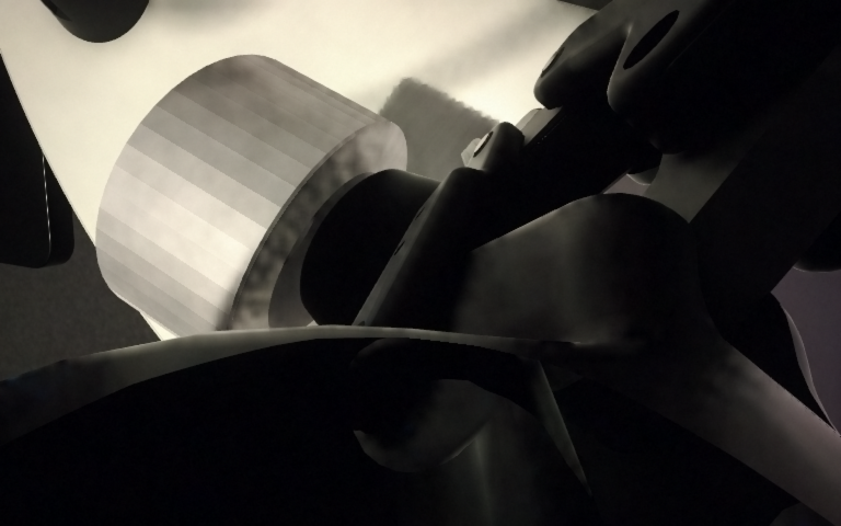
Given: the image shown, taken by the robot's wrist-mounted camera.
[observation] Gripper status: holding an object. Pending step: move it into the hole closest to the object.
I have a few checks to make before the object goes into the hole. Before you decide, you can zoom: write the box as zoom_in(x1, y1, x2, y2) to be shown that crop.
zoom_in(80, 0, 570, 490)
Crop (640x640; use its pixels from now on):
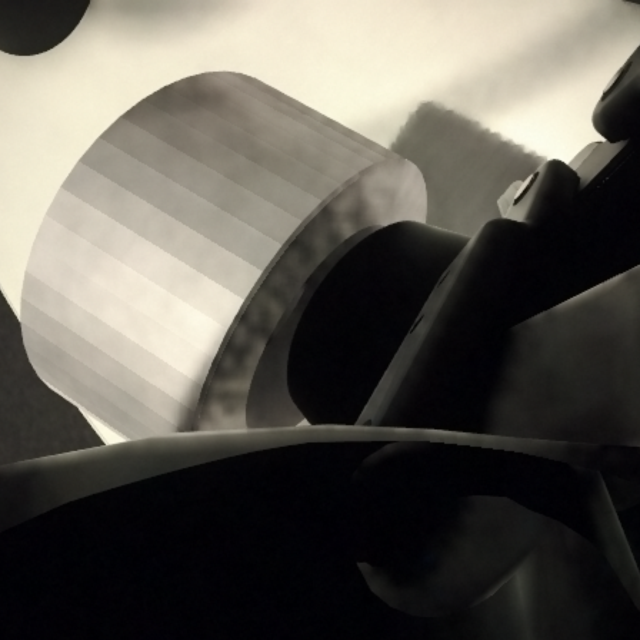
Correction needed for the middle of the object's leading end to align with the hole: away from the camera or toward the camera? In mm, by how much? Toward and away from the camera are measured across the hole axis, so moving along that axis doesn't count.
12.6 mm away
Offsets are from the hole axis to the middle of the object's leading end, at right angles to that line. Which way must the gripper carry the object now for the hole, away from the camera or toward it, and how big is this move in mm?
Away from the camera, 12.6 mm.
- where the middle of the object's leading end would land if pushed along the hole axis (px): (328, 296)
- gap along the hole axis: 9.8 mm
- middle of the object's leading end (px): (366, 318)
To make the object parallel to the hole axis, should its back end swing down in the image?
no
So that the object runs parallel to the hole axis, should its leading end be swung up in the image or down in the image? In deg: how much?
3° down
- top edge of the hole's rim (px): (391, 231)
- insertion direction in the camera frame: [-0.85, -0.50, 0.18]
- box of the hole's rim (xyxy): [246, 225, 395, 440]
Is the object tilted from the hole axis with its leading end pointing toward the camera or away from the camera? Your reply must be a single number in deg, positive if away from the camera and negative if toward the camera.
11
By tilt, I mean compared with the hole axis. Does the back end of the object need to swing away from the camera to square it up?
Yes
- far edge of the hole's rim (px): (358, 351)
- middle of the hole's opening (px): (327, 335)
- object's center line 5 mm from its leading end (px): (383, 330)
